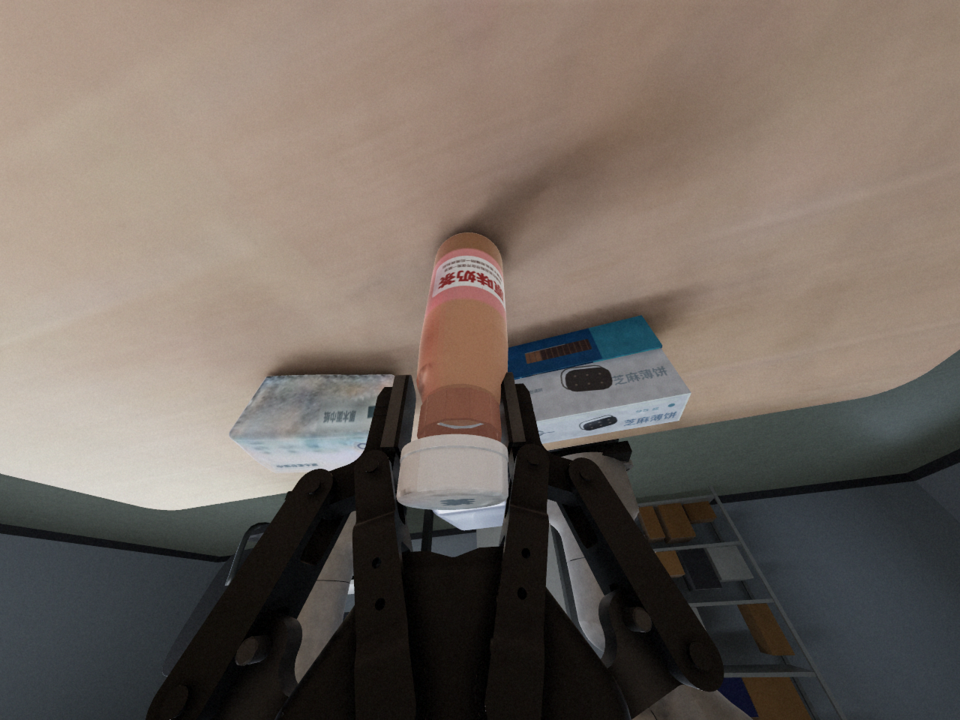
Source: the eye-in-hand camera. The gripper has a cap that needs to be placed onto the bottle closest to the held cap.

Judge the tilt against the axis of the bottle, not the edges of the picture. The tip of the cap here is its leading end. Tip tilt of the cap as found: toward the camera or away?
As found, the tip is tilted 7° toward the camera.
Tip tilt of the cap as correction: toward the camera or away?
As correction, the tip should be tilted 7° away from the camera.
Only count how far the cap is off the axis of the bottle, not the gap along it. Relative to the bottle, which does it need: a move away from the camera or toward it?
away
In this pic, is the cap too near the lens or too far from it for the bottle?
Too near
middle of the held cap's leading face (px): [455, 453]
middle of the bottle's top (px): [460, 440]
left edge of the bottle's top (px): [416, 440]
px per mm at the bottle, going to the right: 2.4
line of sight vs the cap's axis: 73 degrees
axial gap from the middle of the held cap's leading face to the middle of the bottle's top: 6.6 mm
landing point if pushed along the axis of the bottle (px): [455, 437]
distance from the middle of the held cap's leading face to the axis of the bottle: 3.2 mm
